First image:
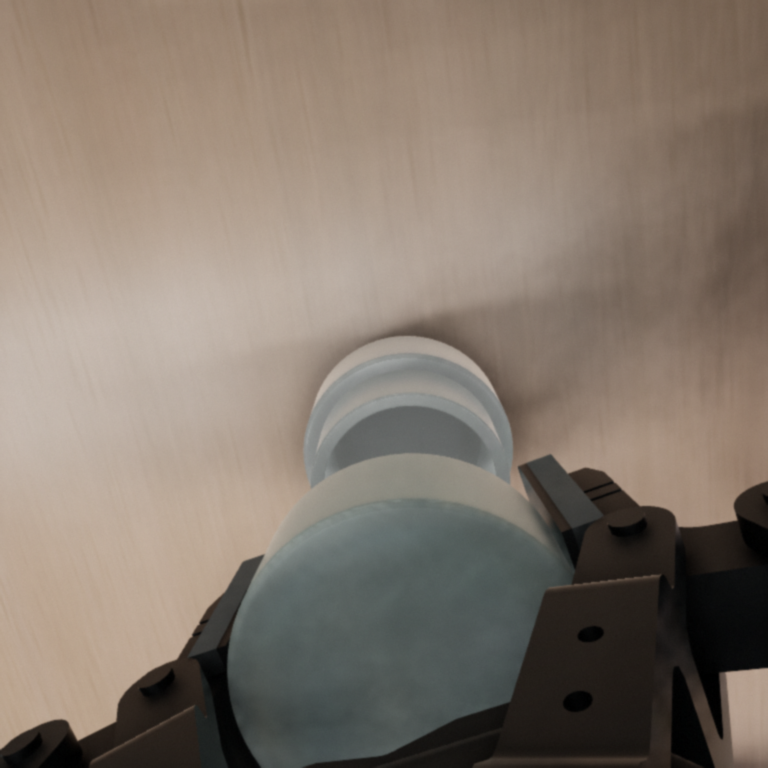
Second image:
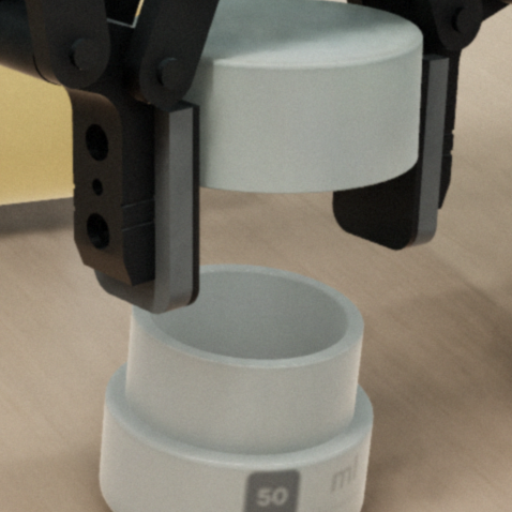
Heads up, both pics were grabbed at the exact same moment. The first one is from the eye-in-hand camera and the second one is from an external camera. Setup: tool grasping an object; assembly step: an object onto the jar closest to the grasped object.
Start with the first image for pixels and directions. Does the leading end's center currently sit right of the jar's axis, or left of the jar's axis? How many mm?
left, 0.8 mm
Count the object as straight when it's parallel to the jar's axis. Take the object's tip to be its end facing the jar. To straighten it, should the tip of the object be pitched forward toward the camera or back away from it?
The tip should be pitched forward toward the camera.
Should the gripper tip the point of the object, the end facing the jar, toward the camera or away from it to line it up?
Toward the camera
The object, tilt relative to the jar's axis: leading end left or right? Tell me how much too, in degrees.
right, 1°
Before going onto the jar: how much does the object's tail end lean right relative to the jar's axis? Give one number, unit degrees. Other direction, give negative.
-1
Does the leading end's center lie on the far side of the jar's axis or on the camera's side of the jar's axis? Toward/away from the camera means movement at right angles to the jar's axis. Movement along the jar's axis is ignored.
far side
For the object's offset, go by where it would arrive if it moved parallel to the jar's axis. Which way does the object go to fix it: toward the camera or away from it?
Toward the camera, 4.8 mm.
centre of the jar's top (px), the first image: [410, 488]
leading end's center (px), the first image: [413, 601]
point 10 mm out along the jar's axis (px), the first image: [411, 509]
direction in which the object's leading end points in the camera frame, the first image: [0.03, -0.18, 0.98]
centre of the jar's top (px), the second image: [248, 312]
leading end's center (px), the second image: [271, 150]
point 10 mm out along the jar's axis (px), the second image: [252, 264]
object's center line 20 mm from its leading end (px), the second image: [274, 44]
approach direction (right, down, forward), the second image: [-0.09, 0.93, 0.36]
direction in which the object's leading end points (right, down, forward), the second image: [-0.02, 0.96, 0.27]
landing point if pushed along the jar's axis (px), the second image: [254, 323]
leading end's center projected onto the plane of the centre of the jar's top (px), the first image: [407, 508]
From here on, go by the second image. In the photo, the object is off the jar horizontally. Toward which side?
The right side
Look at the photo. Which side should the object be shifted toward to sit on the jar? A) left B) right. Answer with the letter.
A
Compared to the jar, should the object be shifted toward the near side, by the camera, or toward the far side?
Toward the far side, 4.7 mm.
